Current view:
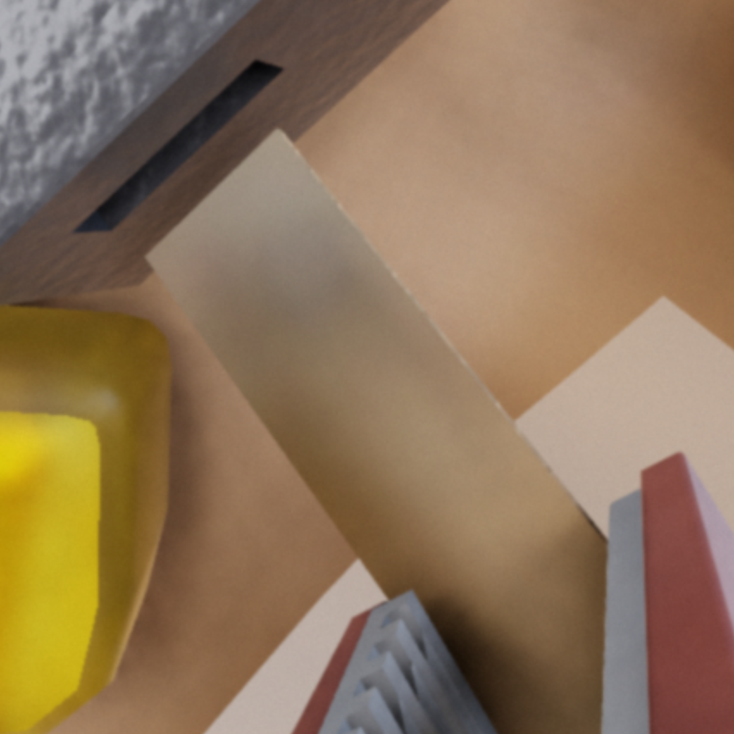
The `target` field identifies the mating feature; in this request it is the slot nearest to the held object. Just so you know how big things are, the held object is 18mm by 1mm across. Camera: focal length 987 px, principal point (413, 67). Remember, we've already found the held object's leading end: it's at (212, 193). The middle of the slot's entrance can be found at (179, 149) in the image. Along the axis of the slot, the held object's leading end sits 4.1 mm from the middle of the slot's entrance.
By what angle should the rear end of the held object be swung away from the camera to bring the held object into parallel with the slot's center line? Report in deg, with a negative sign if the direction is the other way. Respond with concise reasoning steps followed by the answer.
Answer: If it were straight, the held object would be seen about 72° from end-on
It's seen about 72° from end-on
Its rear end leans 72 - 72 = 0°
=> 0

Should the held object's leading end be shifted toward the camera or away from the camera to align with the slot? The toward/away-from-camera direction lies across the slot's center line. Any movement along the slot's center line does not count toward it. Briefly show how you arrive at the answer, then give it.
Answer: Leading end at (212, 193), slot at (179, 149)
Gap along the axis ≈ 4.1 mm
Pushed straight in, it lands at (188, 160)
Its miss has a component of 13.8 px away from the camera
Scale that way ≈ 3.8 px/mm
Offset = 13.8 / 3.8 = 3.6 mm
=> Toward

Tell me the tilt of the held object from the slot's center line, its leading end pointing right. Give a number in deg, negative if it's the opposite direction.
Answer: -1
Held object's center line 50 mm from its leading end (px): (572, 673)
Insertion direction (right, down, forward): [-0.62, -0.73, 0.29]
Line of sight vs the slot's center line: 69°
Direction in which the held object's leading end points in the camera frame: [-0.63, -0.73, 0.28]
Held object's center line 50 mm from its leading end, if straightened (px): (566, 680)
